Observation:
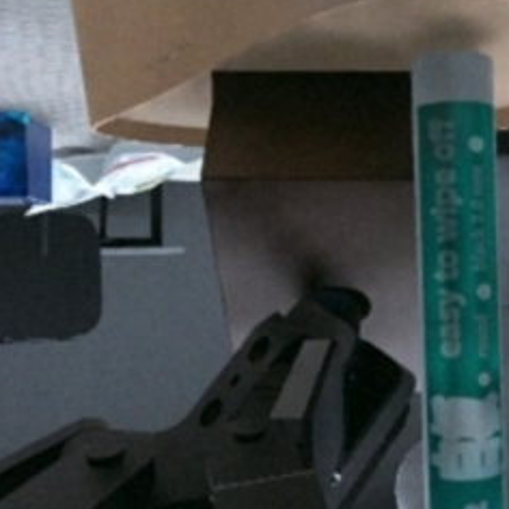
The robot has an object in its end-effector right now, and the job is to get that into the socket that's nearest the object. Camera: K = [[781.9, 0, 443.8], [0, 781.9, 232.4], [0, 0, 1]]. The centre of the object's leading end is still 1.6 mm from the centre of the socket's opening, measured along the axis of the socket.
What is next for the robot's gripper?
Tilt the object's back end 6 deg right, pivoting on its leading end. Shift the object 1.8 mm right and 1.6 mm farther from the camera. Then guide it straight in.
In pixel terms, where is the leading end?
[329, 309]
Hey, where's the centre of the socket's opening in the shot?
[337, 307]
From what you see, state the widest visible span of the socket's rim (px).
69 px
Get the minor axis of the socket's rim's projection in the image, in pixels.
42 px
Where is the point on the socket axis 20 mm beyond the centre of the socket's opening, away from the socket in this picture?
[337, 375]
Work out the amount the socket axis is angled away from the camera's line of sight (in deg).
53 deg
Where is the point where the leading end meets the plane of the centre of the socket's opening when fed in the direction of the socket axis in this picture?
[329, 304]
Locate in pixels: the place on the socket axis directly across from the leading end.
[337, 312]
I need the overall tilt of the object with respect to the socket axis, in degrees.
6 deg
